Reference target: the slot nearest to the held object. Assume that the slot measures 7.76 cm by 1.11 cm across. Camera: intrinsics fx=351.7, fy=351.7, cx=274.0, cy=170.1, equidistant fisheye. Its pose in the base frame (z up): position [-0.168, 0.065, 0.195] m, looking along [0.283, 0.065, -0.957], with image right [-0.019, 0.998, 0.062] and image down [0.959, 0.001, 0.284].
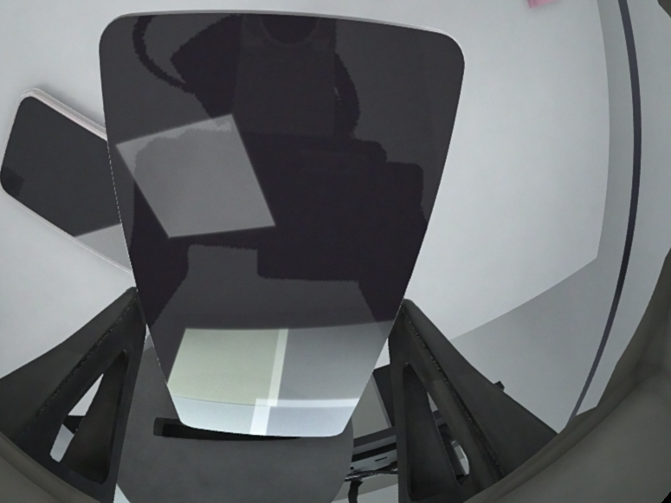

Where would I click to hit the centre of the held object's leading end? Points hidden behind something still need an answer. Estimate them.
x=261, y=427

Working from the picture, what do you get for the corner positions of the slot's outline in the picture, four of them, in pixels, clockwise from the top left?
x=154, y=416, x=299, y=419, x=300, y=438, x=152, y=435

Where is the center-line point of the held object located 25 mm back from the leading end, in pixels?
x=262, y=406

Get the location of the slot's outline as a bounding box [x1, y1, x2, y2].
[152, 416, 300, 438]

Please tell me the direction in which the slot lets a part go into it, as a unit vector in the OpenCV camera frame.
[-0.04, 0.78, 0.63]

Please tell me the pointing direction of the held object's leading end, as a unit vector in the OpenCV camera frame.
[-0.05, 0.90, 0.43]

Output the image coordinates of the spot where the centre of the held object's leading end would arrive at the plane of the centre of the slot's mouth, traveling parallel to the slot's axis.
x=261, y=433

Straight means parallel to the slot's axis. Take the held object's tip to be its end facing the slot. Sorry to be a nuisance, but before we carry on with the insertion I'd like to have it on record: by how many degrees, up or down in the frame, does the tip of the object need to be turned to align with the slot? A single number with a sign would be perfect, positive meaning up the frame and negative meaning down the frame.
+13°

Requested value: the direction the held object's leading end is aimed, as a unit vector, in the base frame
[0.99, -0.02, -0.16]

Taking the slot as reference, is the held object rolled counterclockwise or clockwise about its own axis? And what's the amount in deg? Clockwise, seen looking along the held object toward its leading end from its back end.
6° clockwise

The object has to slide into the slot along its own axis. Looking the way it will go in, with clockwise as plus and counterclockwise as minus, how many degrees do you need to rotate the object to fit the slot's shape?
-6°

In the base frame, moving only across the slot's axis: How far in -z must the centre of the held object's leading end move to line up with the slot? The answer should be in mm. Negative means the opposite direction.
1.2

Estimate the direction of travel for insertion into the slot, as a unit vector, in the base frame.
[0.92, 0.00, -0.38]

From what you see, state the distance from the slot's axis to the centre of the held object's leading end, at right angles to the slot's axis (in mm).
18.5
